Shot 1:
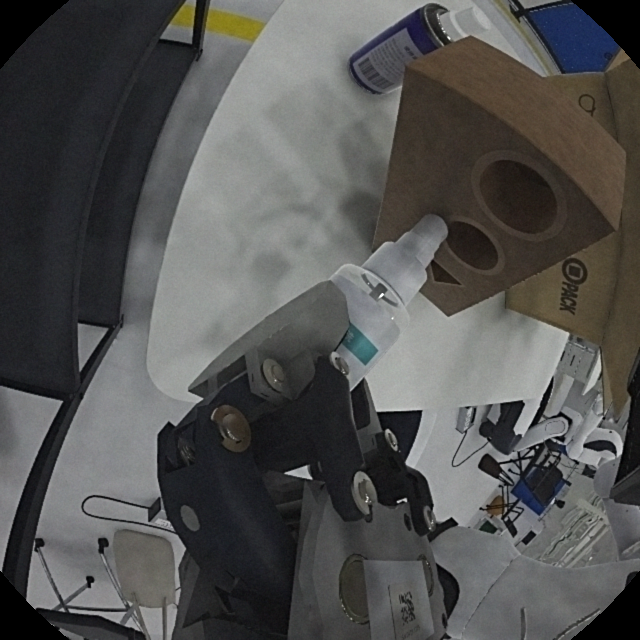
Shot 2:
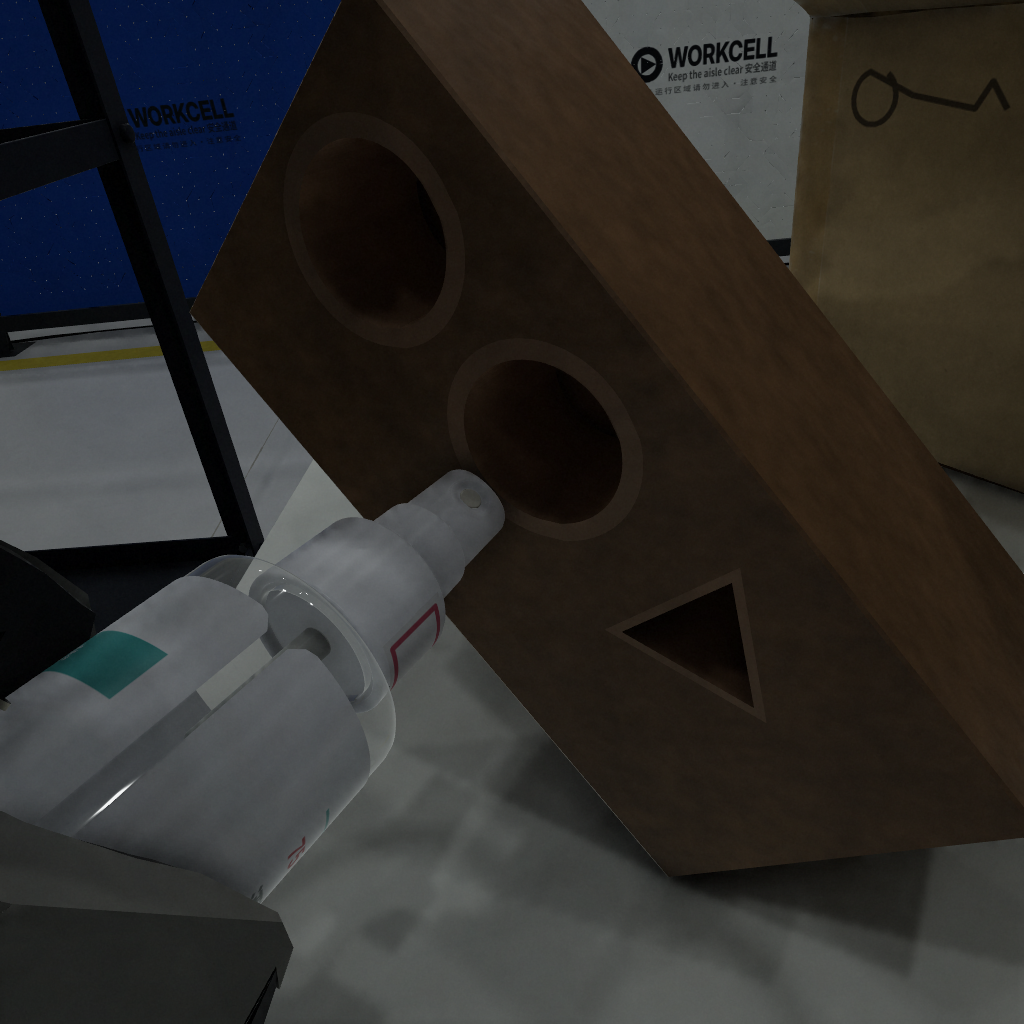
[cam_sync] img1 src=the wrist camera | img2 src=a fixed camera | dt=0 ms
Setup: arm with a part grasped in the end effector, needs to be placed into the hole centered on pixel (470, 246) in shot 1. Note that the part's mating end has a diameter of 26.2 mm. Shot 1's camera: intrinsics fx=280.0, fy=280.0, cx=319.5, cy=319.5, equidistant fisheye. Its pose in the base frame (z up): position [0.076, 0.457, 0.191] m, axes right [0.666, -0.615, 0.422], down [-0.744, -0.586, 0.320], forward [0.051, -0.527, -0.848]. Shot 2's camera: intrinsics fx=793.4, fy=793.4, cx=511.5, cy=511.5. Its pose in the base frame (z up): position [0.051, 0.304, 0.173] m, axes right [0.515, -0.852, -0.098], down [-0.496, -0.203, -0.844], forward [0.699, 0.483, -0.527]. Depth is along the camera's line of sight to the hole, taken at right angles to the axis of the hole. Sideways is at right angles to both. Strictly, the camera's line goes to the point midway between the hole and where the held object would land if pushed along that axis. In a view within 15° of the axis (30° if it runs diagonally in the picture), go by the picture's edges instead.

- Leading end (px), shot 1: (437, 224)
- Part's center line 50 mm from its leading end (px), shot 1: (373, 297)
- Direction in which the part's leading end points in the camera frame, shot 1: [0.68, -0.74, 0.05]
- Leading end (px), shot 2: (474, 501)
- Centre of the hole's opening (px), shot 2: (539, 445)
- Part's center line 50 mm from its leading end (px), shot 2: (286, 669)
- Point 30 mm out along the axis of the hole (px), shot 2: (439, 533)
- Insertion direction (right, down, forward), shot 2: [0.51, -0.50, 0.70]
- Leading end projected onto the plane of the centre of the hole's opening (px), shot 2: (480, 495)
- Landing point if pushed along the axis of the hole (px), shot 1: (439, 221)
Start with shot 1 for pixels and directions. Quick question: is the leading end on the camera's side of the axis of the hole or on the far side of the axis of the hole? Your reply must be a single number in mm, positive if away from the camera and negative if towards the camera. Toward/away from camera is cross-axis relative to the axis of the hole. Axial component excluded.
0.4
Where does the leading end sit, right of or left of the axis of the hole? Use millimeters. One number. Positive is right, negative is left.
-19.5
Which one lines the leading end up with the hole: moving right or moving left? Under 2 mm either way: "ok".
Right
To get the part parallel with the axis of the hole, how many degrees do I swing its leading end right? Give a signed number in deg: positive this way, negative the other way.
-1
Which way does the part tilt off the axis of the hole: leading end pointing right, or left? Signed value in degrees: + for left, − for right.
-1
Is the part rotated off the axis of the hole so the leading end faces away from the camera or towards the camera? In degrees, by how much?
0 degrees
